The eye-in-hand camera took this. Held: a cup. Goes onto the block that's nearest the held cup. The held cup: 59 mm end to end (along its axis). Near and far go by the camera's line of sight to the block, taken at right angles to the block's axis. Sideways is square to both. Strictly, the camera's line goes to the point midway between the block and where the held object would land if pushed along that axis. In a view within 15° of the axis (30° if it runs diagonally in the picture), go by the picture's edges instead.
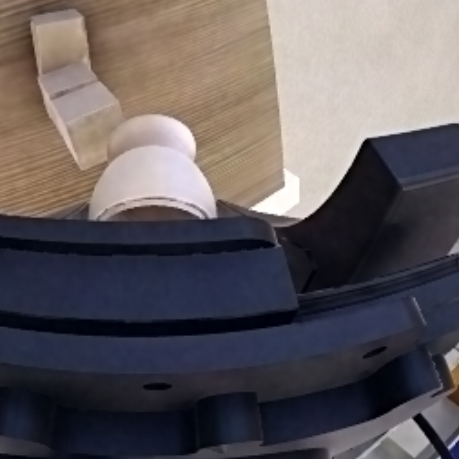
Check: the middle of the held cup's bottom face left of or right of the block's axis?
right

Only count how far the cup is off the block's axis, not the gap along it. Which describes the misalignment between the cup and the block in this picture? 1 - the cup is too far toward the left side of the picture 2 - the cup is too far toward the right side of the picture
2

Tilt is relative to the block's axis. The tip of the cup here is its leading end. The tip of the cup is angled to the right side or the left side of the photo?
It is angled to the right side.

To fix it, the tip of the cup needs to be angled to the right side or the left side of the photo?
It needs to be angled to the left side.

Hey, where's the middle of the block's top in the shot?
(100, 137)

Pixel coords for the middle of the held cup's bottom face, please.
(151, 150)

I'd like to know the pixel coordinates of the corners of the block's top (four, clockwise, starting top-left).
(63, 124), (119, 101), (134, 149), (82, 172)

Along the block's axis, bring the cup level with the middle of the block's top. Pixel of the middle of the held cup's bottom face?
(132, 131)
